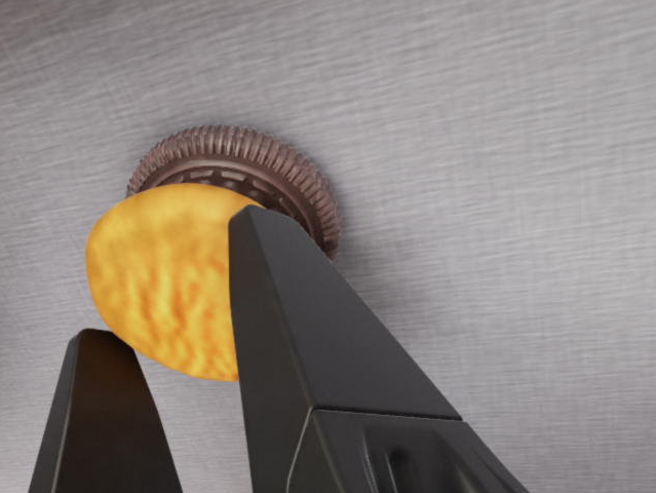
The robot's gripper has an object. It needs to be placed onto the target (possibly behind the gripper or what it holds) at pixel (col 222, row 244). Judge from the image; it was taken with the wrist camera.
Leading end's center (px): (210, 280)
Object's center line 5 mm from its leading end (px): (202, 300)
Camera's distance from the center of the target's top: 13.2 cm
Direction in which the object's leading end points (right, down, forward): [0.26, -0.62, 0.74]
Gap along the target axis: 15 mm
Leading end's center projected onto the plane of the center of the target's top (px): (229, 226)

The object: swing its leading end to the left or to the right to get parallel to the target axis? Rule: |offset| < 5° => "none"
none

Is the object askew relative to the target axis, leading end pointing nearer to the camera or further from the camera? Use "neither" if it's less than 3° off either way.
neither

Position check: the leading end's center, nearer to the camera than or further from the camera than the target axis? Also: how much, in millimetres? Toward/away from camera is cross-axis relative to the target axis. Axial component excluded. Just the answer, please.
5 mm nearer
